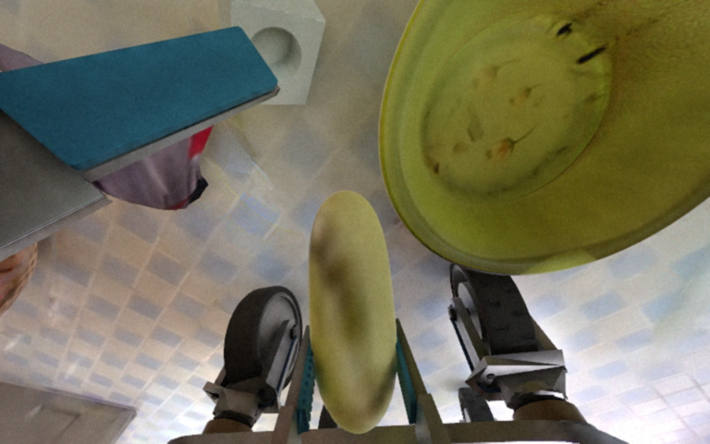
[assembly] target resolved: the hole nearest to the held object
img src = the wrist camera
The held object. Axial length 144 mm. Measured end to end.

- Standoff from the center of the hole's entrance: 133 mm
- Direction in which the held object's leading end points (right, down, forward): [-0.08, -0.98, 0.20]
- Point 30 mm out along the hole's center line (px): [289, 84]
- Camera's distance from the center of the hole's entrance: 23.7 cm
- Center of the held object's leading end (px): [344, 192]
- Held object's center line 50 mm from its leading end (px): [349, 262]
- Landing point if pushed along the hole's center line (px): [275, 59]
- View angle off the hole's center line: 38°
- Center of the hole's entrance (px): [275, 58]
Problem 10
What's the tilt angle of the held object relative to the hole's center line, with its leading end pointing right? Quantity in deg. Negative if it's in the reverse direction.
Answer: 22
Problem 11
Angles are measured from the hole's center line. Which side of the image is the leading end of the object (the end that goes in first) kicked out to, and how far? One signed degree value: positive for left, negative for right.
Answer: -22°
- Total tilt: 22°
